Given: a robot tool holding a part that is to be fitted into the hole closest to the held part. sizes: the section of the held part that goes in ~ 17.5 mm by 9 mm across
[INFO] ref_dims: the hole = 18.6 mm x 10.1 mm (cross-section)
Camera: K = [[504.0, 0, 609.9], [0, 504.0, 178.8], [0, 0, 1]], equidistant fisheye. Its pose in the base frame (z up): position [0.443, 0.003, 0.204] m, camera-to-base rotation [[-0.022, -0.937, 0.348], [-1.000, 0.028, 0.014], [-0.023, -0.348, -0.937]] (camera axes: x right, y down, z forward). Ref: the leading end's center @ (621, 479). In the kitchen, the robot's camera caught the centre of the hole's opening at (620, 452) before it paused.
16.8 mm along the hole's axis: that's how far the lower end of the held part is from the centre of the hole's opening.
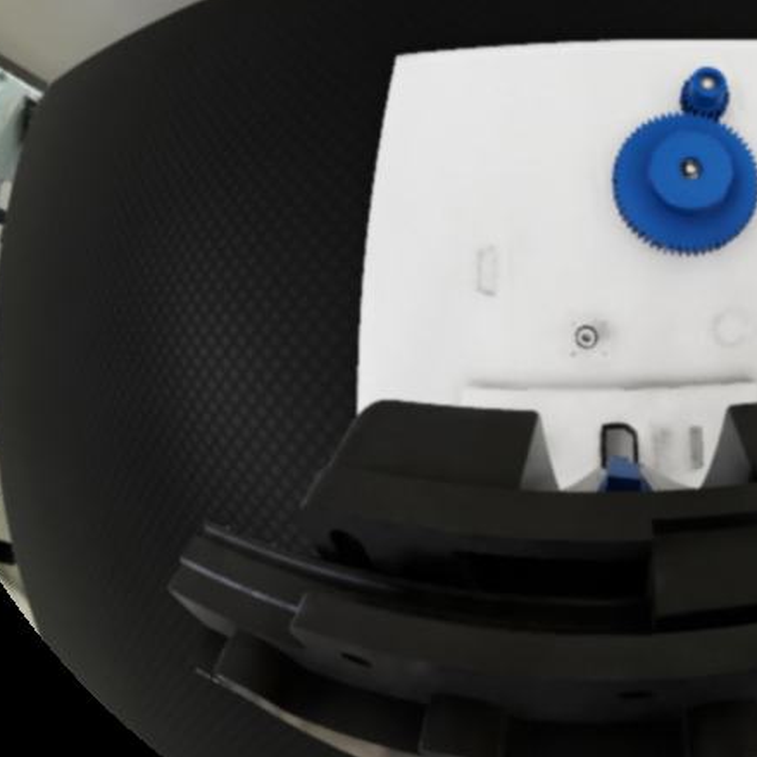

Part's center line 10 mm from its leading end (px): (621, 489)
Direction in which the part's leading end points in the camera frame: [0.01, 0.22, 0.98]
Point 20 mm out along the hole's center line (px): (619, 462)
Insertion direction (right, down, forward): [0.02, 0.35, 0.94]
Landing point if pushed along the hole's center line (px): (621, 469)

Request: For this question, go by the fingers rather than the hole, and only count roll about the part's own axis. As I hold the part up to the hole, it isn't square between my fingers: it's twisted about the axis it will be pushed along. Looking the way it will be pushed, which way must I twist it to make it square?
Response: Counterclockwise

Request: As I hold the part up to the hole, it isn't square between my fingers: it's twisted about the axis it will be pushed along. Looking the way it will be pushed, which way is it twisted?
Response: Clockwise

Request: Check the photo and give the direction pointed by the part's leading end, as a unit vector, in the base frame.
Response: [0.13, 0.01, -0.99]

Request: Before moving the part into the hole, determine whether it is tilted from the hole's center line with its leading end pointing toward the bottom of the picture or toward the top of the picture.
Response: Up

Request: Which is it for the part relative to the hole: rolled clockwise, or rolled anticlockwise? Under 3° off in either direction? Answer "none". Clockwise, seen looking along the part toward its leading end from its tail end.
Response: Clockwise

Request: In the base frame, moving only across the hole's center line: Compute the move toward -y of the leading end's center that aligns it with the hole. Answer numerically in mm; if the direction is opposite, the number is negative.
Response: 0

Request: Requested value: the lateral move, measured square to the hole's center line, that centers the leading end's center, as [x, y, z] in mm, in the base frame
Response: [6.9, 0.3, 0.0]

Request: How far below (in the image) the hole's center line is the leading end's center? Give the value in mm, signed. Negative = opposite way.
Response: 7

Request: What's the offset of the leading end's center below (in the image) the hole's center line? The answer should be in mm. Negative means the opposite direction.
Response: 7

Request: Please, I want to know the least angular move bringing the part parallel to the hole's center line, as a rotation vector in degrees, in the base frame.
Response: [-1, 8, 0]
